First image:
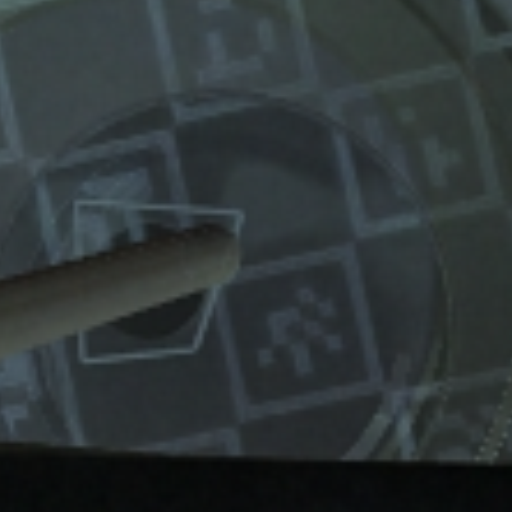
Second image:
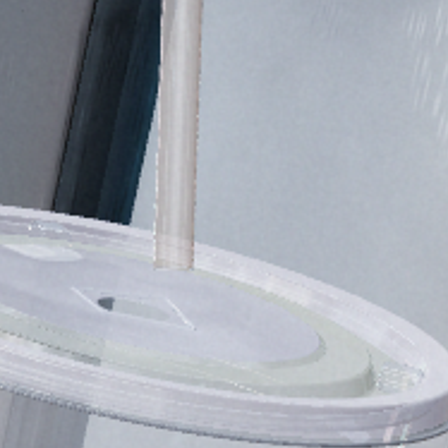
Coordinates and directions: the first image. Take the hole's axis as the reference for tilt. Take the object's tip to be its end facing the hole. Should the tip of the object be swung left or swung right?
It should be swung left.

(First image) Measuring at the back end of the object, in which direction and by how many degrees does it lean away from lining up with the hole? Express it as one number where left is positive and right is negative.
+10°

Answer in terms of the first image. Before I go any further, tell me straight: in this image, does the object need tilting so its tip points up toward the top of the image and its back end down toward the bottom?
No

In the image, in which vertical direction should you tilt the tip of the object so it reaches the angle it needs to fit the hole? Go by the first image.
Down

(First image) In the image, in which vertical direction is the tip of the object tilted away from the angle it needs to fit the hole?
Up

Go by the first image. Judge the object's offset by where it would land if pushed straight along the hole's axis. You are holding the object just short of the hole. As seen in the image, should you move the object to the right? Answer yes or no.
No

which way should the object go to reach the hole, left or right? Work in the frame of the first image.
left

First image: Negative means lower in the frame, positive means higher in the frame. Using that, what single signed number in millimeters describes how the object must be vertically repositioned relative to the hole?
-0.8 mm

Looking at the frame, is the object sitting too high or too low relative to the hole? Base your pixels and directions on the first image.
Too high
